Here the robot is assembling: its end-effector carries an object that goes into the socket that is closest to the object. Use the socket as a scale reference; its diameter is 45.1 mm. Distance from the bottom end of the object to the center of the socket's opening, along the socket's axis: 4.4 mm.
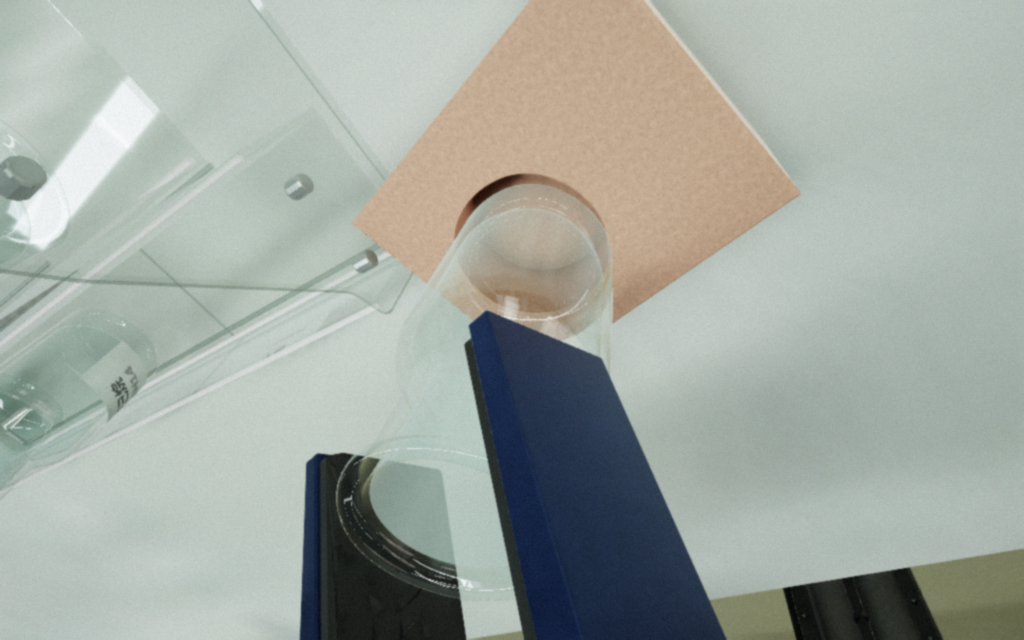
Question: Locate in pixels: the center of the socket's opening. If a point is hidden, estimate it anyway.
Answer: (530, 249)

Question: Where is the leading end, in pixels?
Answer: (534, 257)

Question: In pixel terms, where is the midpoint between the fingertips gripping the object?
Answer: (450, 417)

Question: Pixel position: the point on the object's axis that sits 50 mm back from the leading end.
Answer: (501, 365)

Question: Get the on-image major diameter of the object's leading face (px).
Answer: 152 px

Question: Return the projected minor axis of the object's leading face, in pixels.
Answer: 137 px

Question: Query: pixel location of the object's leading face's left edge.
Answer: (460, 239)

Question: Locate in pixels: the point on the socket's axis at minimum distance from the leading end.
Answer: (528, 256)

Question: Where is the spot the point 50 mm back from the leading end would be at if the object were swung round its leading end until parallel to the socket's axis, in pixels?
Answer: (507, 378)

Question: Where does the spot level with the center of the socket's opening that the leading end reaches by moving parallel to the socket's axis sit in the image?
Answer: (536, 250)

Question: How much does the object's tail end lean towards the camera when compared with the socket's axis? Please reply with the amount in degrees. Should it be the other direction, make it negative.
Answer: +3

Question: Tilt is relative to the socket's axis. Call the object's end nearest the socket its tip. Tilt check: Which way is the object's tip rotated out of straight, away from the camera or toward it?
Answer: The tip is rotated 3° away from the camera.

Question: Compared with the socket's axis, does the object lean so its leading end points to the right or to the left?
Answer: Right

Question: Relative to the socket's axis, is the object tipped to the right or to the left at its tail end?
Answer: Left
